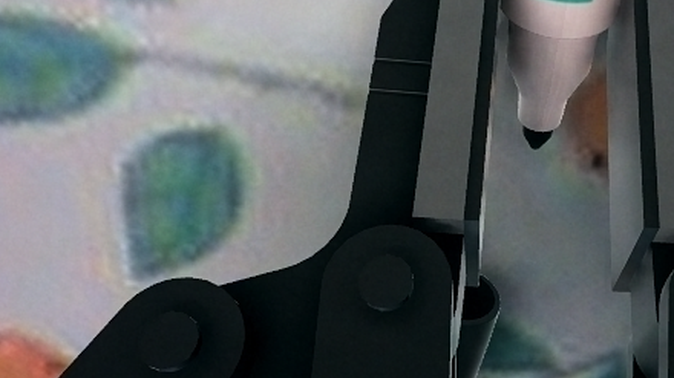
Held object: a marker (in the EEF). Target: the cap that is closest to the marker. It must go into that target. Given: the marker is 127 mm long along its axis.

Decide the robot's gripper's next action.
Tilt the marker's back end 7 deg right and 15 deg farther from the camera, pivoting on its leading end. Shift the marker 4.6 mm left and 2.2 mm farther from the camera. Then slide it straight in.

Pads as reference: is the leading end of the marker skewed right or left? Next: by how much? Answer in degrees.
2 deg left

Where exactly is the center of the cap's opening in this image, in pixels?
[458, 293]

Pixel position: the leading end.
[535, 145]

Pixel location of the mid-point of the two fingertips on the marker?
[558, 36]

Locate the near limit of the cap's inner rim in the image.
[450, 317]

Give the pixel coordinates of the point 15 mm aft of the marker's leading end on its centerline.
[547, 70]

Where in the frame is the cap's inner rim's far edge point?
[466, 271]

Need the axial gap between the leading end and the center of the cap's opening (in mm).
33.5

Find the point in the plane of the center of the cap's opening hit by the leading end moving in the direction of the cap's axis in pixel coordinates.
[482, 309]

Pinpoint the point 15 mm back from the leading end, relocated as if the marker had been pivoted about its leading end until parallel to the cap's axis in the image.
[563, 59]
